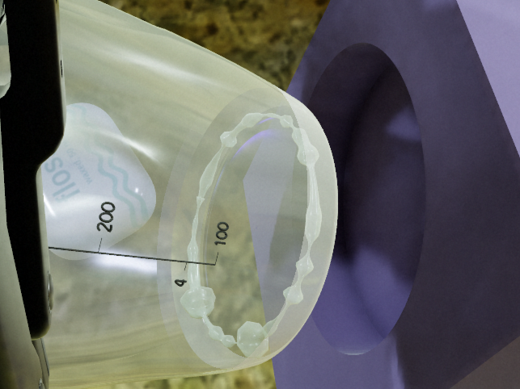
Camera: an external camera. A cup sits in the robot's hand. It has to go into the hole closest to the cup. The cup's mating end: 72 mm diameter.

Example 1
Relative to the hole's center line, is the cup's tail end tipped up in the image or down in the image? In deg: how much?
up, 8 degrees
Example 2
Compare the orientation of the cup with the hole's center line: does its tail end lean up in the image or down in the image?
up
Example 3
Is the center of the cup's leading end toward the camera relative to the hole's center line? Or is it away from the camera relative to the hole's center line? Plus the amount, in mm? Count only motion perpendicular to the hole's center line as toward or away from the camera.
away, 14.1 mm
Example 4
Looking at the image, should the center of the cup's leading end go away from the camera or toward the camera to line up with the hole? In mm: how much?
toward, 14.1 mm
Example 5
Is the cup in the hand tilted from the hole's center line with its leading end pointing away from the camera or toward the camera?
away
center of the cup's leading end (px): [262, 230]
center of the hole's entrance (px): [346, 197]
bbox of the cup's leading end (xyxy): [200, 104, 342, 362]
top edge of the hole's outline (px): [349, 45]
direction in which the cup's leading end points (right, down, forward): [0.84, 0.20, 0.50]
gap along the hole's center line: 16.1 mm
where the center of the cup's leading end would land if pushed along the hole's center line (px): [322, 231]
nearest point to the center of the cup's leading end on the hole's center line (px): [283, 195]
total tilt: 15 degrees
